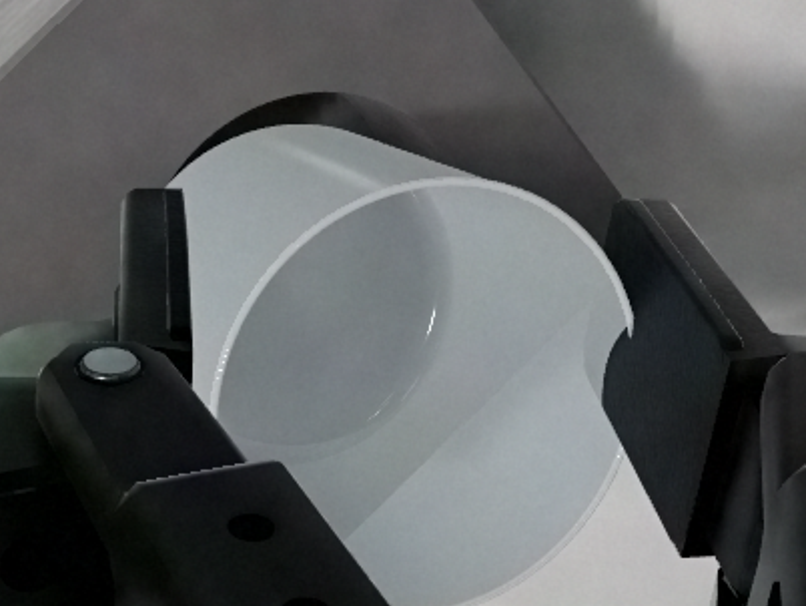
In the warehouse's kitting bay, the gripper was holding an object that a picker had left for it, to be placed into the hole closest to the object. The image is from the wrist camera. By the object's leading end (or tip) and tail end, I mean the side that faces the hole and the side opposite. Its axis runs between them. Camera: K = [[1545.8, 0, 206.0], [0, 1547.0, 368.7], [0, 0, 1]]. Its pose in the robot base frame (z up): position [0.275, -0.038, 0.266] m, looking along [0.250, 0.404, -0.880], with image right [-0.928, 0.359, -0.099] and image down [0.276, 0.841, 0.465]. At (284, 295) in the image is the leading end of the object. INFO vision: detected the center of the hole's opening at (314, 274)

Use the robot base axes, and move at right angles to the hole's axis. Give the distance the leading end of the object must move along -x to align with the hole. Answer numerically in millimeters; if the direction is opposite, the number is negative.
+4.6
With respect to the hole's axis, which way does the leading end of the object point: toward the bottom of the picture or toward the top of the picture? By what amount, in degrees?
Down, 1°
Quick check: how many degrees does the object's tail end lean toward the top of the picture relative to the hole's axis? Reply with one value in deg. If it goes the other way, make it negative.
+1
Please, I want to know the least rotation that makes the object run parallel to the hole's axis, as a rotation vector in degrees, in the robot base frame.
[-2, -1, -1]
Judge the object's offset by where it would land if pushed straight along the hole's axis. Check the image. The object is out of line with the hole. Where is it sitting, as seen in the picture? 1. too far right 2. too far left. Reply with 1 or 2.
2
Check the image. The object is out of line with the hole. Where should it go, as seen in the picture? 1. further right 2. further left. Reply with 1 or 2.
1
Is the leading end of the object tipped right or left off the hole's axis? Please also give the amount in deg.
Right, 1°
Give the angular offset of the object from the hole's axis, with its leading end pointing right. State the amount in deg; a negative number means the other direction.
+1
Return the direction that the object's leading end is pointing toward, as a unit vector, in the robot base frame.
[0.40, 0.03, -0.91]
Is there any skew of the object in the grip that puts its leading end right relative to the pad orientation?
No
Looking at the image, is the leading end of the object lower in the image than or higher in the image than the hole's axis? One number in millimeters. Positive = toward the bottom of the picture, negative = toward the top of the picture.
+2.1
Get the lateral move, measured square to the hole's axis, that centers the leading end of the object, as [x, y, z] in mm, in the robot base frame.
[-4.6, -0.2, -2.1]
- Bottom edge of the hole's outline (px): (310, 444)
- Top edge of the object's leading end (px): (285, 124)
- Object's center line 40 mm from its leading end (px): (404, 387)
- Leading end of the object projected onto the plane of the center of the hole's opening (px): (280, 293)
